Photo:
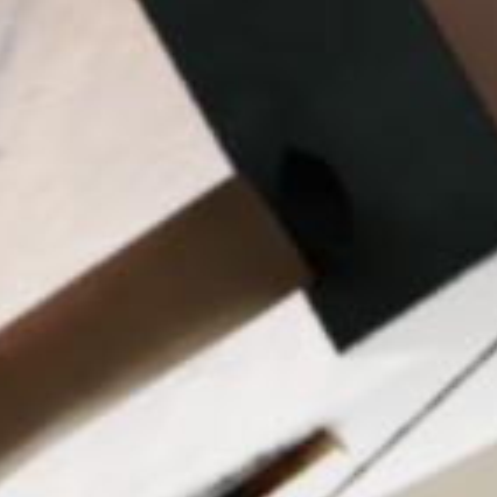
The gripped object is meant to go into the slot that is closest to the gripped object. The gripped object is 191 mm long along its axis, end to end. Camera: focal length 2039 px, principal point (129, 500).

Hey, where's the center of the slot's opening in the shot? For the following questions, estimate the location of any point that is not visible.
(316, 201)
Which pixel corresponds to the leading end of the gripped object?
(277, 225)
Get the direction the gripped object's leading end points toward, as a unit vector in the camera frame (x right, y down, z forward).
[0.34, -0.30, 0.89]
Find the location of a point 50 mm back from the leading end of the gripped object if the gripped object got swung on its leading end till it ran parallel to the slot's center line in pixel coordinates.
(14, 211)
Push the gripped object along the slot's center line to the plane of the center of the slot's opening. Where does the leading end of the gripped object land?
(284, 225)
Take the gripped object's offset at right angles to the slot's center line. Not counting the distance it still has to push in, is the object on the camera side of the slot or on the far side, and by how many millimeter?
On the far side, 3.4 mm.
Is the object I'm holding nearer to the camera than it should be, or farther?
It's farther than it should be.
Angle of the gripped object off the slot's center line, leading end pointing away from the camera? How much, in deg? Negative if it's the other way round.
9
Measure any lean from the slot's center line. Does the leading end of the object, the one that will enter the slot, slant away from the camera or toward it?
away
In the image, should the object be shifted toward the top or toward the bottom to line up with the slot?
Toward the top
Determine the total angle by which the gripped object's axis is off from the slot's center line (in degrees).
14°
